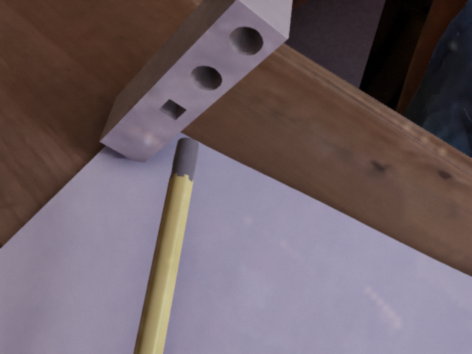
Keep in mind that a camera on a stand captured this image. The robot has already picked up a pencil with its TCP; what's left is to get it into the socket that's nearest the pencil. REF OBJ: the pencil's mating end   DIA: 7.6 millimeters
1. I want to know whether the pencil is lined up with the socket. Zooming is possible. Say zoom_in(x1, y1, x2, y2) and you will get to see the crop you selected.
zoom_in(70, 0, 310, 240)
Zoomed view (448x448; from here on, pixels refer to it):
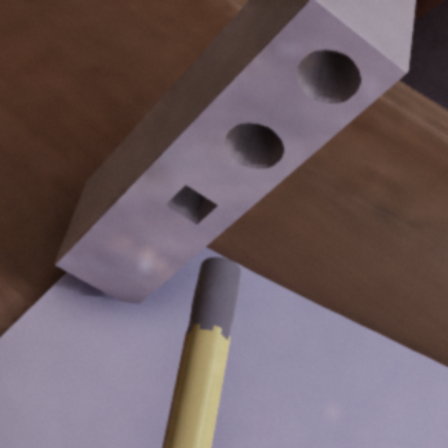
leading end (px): (221,266)
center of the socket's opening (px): (254,146)
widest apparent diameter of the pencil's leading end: 41 px
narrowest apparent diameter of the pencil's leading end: 23 px
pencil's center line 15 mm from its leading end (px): (207,339)
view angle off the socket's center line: 43°
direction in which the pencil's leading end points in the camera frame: [0.11, -0.85, 0.52]
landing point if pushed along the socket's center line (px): (253,136)
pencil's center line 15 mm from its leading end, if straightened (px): (204,333)
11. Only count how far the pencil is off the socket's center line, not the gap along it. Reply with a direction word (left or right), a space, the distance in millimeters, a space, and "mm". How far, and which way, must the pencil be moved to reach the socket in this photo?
right 0.6 mm
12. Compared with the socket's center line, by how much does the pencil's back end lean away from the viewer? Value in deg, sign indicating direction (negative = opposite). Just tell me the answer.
6
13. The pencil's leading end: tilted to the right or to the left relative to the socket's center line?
left
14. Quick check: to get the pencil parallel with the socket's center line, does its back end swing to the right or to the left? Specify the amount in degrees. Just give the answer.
left, 3°
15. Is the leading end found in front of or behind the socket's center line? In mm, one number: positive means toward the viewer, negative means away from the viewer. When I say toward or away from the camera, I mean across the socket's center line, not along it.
2.6
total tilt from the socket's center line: 7°
